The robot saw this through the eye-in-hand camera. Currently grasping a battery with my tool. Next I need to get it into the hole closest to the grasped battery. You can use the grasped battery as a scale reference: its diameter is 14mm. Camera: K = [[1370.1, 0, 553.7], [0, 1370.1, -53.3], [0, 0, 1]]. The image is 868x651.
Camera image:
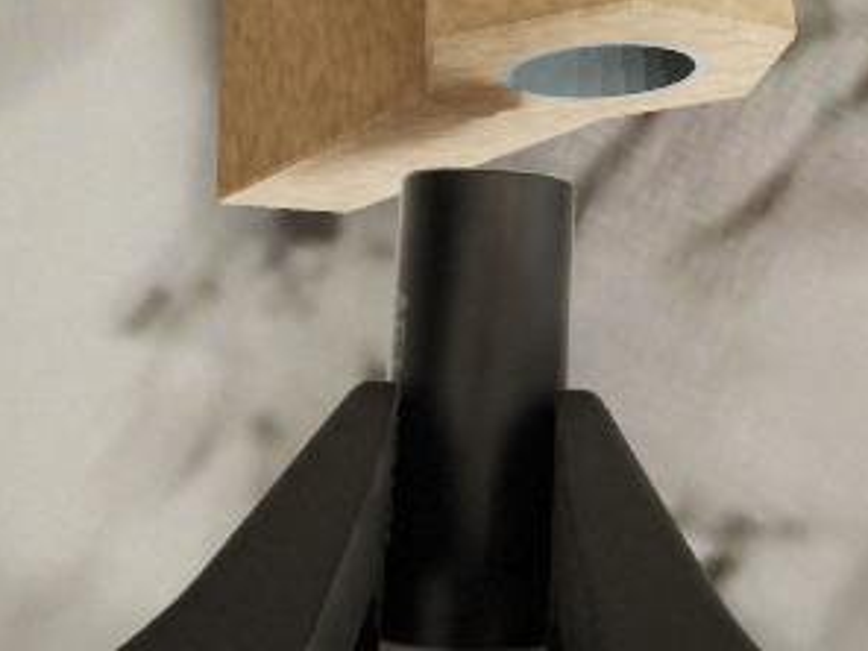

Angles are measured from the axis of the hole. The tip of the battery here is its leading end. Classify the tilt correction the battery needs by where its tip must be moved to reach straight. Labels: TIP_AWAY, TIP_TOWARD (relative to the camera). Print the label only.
TIP_AWAY
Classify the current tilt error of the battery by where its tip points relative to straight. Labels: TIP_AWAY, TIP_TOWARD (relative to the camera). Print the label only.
TIP_TOWARD
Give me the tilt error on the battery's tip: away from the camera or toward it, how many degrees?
Toward the camera, 5°
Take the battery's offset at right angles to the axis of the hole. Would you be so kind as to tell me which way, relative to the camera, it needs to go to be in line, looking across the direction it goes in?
Toward the camera
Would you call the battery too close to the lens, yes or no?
No
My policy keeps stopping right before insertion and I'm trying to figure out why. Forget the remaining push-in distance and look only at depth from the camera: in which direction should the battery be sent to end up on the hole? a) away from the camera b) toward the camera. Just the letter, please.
b
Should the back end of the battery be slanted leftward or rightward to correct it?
It should be slanted rightward.
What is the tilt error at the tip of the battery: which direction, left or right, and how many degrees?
Right, 5°
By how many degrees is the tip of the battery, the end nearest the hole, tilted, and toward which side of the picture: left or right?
5° to the right
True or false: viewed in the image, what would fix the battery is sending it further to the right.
True
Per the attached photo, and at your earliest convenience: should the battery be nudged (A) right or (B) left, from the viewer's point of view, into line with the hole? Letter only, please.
A
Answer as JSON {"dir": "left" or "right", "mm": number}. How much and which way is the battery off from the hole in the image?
{"dir": "left", "mm": 9.7}
